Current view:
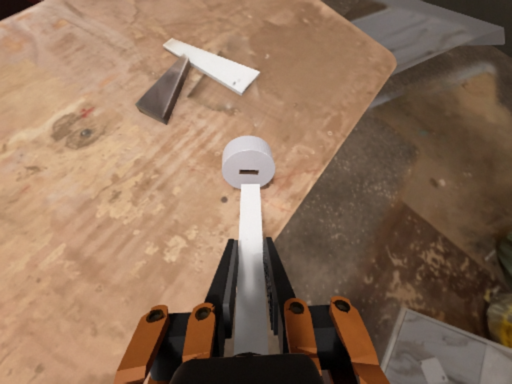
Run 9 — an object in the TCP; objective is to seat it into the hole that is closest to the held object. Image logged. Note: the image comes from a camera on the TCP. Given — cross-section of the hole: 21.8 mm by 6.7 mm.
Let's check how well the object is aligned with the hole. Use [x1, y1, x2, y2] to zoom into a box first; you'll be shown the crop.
[180, 160, 290, 270]
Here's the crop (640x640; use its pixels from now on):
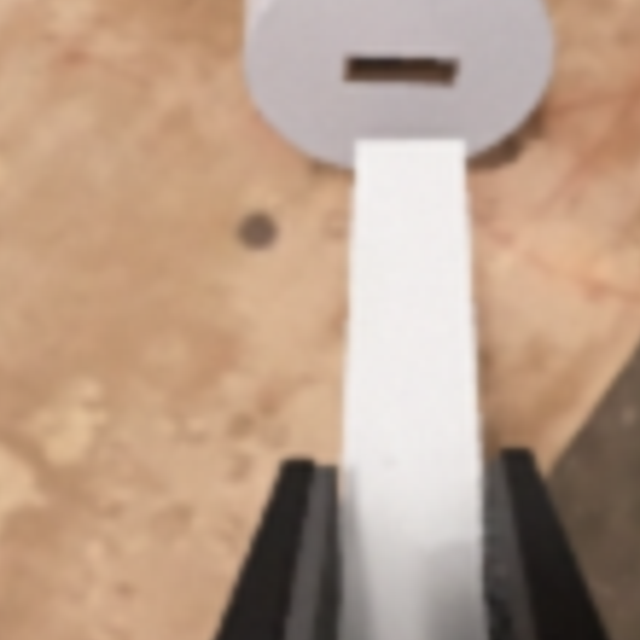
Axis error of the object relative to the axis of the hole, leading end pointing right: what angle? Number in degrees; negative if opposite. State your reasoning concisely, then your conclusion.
Leading end at [410, 150]
50 mm back along its center line: [411, 370]
If it were straight, that would be at [431, 370]
The difference has a component of 20.4 px left
At about 6.03 px/mm, that's 20.4 / 6.03 = 3.4 mm
Its rear end leans asin(3.4 / 50) = 4° that way, so its leading end points right
=> 4
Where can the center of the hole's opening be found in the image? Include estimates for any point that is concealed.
[401, 70]
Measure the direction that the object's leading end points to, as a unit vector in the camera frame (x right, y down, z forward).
[-0.02, -0.75, 0.66]
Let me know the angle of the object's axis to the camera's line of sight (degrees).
47 degrees
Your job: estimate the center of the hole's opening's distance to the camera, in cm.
22.1 cm
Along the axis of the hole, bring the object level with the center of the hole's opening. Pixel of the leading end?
[402, 68]
